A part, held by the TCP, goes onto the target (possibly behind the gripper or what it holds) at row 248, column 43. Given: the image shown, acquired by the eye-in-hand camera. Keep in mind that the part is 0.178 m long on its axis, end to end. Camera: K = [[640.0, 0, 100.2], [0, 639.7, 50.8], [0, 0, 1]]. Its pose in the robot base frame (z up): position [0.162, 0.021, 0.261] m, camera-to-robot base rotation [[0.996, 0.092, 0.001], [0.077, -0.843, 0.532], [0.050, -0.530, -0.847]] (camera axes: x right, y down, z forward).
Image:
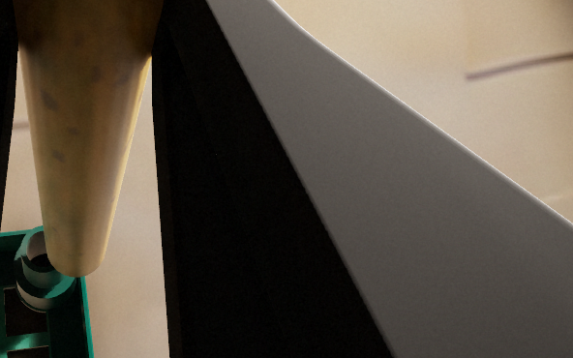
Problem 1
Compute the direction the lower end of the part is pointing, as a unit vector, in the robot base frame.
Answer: [0.00, 0.05, -1.00]

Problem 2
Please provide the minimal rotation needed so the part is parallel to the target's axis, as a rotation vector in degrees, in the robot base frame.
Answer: [-3, 0, 0]

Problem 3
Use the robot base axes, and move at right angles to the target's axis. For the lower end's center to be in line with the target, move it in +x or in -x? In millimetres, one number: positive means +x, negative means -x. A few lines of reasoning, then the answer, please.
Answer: Move right ≈ -10.7 mm, along [1.00, 0.08, 0.00]
Move down in the image ≈ -0.3 mm, along [0.08, -1.00, 0.00]
x: -10.7 × 1.0 + -0.3 × 0.08 = -10.7 mm
Final answer: -10.7

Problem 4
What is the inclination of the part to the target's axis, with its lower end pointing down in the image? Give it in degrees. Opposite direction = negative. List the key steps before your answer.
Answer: Lower end at (76, 246)
50 mm back along its center line: (78, 203)
If it were straight, that would be at (79, 194)
The difference has a component of 9.2 px down in the image
At about 3.73 px/mm, that's 9.2 / 3.73 = 2.5 mm
Its rear end leans asin(2.5 / 50) = 3° that way, so its lower end points up in the image
Final answer: -3

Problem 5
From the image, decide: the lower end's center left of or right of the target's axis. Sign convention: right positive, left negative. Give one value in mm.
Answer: 10.7

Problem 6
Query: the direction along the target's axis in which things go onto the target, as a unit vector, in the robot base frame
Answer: [0.00, 0.00, -1.00]
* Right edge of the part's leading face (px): (106, 246)
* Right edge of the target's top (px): (67, 248)
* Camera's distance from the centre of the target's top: 22.4 cm
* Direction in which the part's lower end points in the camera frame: [-0.04, 0.49, 0.87]

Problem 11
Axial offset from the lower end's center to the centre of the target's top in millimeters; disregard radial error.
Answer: Hard to tell when looking along the axis: about 0 to 21 mm. A look from the side would settle it.
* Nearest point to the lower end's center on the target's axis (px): (43, 244)
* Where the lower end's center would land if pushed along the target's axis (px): (76, 249)
